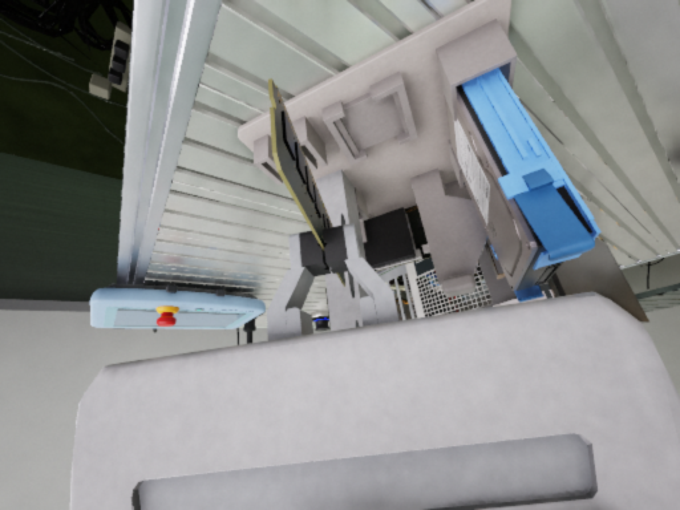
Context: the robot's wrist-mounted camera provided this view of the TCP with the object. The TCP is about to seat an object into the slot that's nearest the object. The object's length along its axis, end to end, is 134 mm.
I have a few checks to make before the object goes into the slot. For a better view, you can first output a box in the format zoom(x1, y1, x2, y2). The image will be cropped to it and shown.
zoom(180, 190, 400, 410)
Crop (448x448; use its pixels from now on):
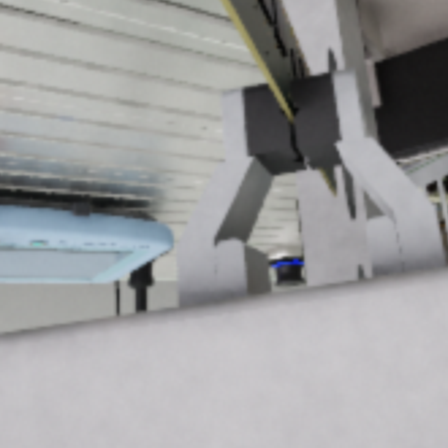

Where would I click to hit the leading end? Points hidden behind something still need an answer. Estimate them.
(330, 155)

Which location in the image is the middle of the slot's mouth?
(348, 182)

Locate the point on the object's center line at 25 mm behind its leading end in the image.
(319, 130)

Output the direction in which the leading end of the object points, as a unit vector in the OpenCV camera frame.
[0.15, 0.34, 0.93]

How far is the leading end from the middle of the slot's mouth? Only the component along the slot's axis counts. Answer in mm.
Hard to tell at this size: about 34 to 59 mm. A closer look would help.

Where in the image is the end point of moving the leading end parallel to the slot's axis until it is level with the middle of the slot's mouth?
(378, 188)

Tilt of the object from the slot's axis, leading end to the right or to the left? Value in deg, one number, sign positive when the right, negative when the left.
-16

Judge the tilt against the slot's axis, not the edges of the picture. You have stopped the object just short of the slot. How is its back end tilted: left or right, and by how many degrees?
Right, 16°

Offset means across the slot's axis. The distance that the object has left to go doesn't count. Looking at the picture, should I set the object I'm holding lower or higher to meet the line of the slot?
higher

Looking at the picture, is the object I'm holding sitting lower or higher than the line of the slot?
lower
